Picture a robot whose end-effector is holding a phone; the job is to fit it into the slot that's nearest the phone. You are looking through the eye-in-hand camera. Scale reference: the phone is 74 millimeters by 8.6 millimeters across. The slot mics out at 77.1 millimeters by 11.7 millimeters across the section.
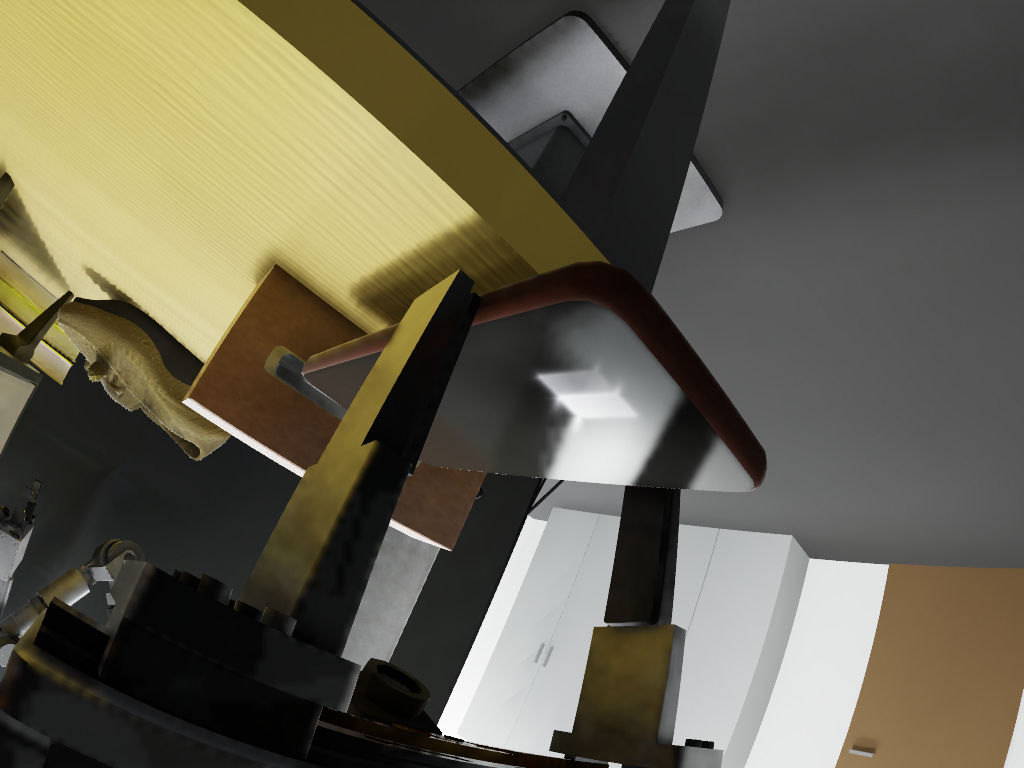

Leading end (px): (369, 415)
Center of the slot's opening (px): (350, 410)
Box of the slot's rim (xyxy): [276, 353, 417, 461]
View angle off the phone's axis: 24 degrees
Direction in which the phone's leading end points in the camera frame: [-0.64, 0.07, 0.77]
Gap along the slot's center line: 13 mm
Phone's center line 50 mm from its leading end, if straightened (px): (429, 413)
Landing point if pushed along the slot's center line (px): (357, 415)
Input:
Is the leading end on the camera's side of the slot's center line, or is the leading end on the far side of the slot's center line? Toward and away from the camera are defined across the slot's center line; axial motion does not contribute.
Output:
Far side
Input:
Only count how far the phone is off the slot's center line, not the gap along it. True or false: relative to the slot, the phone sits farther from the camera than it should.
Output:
True
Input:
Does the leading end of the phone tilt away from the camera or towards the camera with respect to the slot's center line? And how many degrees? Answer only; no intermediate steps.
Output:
0 degrees
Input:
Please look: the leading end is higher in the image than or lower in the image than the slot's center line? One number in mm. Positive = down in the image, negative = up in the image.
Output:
3
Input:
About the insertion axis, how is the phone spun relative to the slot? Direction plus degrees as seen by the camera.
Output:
CW 2°
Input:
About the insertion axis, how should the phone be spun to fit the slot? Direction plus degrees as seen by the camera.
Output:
CCW 2°
